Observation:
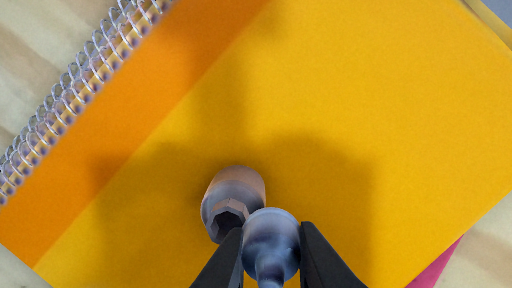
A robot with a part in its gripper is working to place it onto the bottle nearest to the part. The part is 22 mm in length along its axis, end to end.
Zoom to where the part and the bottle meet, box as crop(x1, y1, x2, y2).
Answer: crop(160, 48, 400, 288)
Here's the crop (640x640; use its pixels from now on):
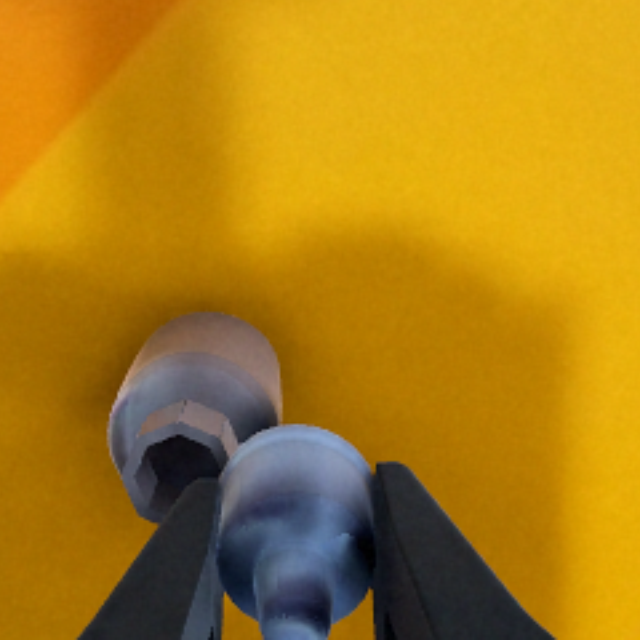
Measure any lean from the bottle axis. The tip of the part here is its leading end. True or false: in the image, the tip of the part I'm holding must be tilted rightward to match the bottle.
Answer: True
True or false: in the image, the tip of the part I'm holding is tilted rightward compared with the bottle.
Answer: False
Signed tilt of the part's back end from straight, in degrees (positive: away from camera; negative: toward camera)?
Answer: +12°
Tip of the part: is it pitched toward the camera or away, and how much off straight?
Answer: Toward, 12°
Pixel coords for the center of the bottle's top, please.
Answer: (179, 477)
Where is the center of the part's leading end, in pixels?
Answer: (298, 492)
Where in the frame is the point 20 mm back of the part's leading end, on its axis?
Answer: (296, 620)
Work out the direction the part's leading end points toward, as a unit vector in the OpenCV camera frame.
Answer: [0.05, -0.35, 0.93]
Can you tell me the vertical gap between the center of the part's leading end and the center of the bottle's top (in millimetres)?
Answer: 3.4 mm
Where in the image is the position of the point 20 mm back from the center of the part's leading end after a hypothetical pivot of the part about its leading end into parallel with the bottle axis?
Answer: (296, 578)
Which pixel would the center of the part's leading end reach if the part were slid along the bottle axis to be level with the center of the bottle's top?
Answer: (299, 481)
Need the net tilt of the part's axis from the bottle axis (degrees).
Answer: 12°
